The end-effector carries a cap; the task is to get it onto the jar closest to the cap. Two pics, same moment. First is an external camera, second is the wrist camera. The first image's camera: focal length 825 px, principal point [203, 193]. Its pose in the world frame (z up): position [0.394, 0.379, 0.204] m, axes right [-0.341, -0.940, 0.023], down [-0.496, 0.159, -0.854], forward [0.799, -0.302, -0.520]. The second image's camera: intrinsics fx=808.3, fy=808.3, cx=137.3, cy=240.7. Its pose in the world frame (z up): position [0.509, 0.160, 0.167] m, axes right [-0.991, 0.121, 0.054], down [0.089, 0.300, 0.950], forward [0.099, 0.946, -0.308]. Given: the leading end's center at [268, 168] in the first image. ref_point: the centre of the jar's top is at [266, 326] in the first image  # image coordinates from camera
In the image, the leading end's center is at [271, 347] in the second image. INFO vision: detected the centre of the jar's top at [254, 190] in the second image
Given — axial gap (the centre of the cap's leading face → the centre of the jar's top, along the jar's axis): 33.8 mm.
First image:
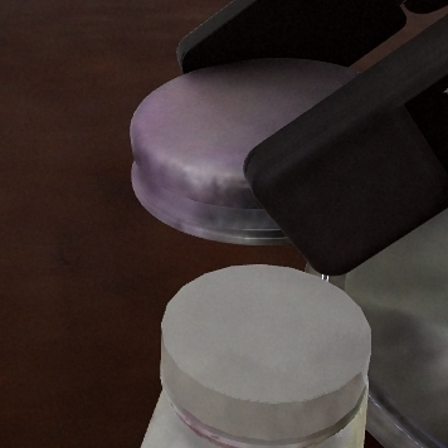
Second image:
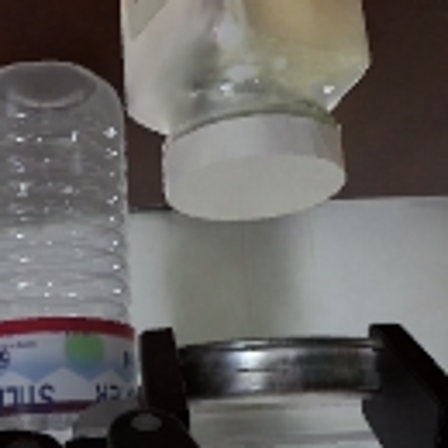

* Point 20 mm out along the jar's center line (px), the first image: [273, 236]
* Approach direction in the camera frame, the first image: [-0.02, 0.85, 0.52]
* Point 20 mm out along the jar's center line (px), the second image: [264, 279]
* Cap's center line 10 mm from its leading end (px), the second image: [274, 396]
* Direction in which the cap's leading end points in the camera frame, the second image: [-0.02, -0.98, 0.22]
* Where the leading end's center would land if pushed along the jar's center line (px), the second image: [255, 193]
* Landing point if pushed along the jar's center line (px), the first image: [256, 329]
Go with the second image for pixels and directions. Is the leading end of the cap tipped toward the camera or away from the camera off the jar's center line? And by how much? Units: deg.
Toward, 5°
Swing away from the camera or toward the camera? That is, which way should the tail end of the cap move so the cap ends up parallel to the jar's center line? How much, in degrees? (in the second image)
Toward, 5°
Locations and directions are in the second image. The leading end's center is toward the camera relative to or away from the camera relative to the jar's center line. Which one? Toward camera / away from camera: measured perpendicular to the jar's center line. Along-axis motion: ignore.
Away
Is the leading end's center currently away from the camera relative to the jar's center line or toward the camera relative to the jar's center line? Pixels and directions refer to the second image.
Away
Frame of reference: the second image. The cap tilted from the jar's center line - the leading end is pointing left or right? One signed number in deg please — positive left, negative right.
-3
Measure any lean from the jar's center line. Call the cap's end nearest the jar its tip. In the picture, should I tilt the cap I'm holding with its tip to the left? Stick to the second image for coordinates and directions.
Yes
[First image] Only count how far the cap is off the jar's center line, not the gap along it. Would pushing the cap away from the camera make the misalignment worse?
No
